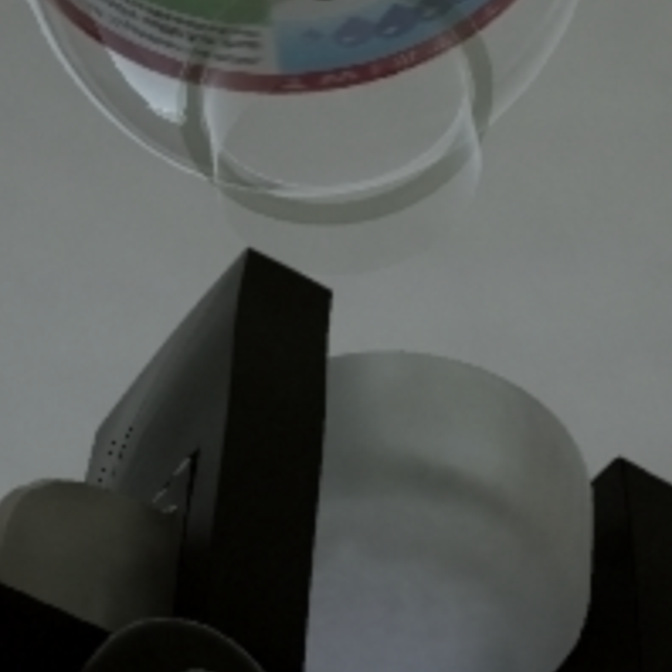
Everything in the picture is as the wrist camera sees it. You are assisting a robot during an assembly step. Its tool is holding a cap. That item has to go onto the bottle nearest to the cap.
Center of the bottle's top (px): [349, 173]
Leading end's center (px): [395, 495]
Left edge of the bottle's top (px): [215, 195]
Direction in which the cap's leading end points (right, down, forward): [0.01, -0.57, 0.82]
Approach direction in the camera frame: [-0.16, -0.60, 0.79]
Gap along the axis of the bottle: 35.2 mm
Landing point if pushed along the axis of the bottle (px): [347, 193]
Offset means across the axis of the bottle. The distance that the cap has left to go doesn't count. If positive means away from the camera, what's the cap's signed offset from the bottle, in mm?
+2.1 mm
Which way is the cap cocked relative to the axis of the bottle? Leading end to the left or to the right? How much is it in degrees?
Right, 9.6°
